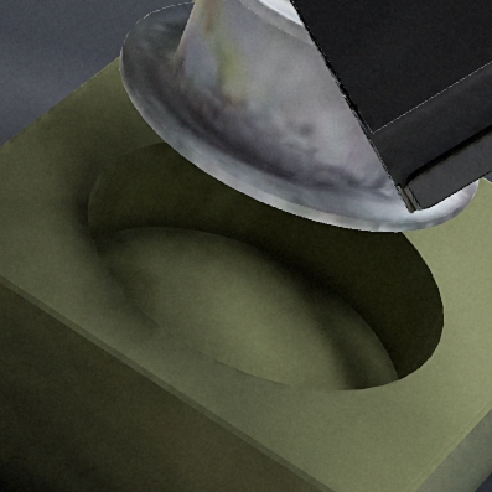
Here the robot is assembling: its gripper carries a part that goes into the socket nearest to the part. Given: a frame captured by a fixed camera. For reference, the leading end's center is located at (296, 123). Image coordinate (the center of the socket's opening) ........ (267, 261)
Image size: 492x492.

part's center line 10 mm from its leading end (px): (319, 69)
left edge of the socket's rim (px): (93, 183)
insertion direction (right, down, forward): [-0.31, 0.73, 0.60]
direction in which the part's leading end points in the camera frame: [-0.32, 0.77, 0.56]
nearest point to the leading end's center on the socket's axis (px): (317, 151)
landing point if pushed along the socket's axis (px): (247, 233)
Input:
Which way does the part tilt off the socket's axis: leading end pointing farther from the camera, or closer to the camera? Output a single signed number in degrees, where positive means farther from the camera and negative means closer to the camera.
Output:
-3.2
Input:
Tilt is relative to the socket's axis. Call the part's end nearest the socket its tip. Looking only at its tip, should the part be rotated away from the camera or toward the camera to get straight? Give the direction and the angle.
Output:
Away from the camera, 3.2°
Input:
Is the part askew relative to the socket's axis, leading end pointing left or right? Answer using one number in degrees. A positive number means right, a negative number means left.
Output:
0.8
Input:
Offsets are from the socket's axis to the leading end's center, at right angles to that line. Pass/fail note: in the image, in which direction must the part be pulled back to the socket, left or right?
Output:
Right
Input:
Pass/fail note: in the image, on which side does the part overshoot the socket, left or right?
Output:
Left
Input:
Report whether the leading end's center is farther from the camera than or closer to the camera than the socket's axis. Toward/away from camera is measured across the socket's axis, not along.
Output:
farther
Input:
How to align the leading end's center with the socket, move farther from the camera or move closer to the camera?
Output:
closer
